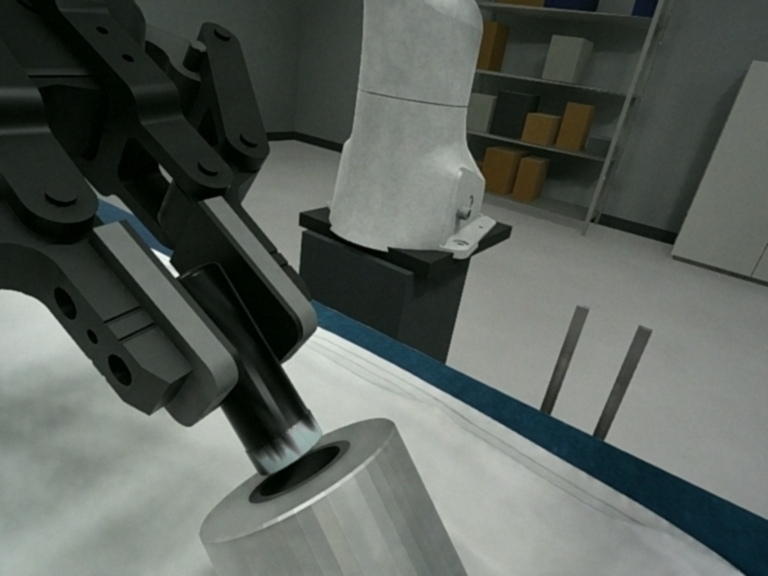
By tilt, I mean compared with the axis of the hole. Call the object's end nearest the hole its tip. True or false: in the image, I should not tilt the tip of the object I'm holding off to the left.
False

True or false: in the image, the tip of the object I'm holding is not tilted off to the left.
True

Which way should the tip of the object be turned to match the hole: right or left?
Left

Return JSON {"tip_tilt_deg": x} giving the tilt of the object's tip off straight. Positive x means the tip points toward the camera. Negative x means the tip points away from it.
{"tip_tilt_deg": -3}
